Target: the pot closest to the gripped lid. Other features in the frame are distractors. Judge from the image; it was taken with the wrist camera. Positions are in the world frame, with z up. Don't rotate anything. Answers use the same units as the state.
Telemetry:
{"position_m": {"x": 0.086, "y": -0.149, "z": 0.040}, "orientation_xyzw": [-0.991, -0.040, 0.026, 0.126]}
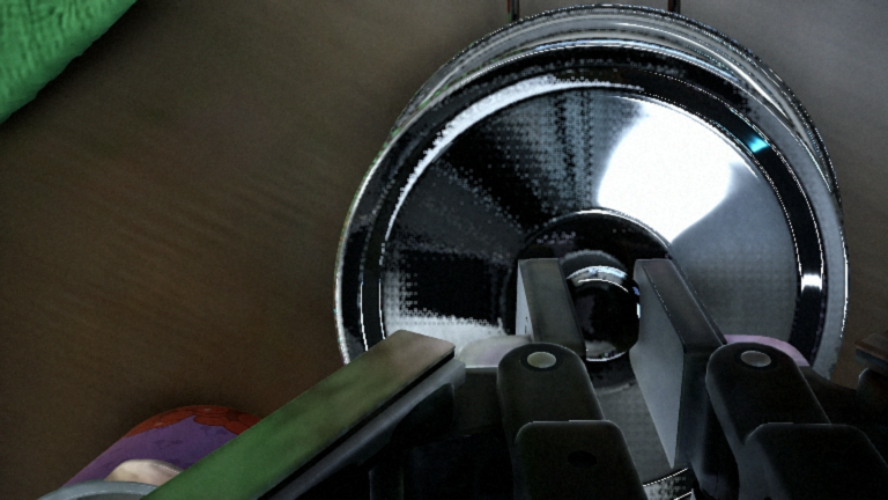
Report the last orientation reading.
[-0.991, -0.040, 0.026, 0.126]
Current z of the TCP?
0.040 m
